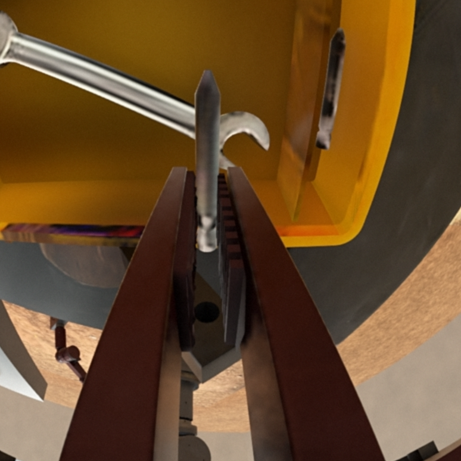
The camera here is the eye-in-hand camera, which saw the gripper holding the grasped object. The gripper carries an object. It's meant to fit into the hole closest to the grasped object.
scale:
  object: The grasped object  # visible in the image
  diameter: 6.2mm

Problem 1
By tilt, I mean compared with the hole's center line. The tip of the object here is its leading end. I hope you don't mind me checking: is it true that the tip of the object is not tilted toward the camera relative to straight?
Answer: No
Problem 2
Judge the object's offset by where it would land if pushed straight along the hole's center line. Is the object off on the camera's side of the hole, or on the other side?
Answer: the other side
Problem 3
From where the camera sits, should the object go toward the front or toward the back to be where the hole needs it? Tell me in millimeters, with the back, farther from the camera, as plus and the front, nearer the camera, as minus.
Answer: -5 mm
